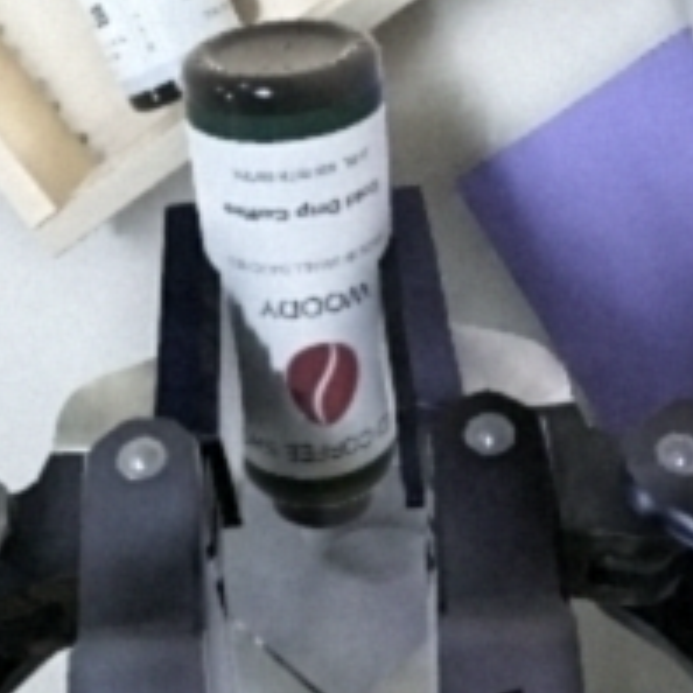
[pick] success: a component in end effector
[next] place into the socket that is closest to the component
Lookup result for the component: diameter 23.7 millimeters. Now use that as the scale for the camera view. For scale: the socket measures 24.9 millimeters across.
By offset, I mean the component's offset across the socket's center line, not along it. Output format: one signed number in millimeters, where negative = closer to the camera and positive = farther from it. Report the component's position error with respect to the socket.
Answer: -5.0
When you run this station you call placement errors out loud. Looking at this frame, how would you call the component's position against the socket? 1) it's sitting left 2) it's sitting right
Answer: 1
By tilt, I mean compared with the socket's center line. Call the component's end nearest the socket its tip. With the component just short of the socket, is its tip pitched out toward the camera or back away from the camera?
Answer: Out toward the camera
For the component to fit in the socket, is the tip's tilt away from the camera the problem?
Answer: No
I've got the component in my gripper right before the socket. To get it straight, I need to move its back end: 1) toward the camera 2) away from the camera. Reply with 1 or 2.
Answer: 1
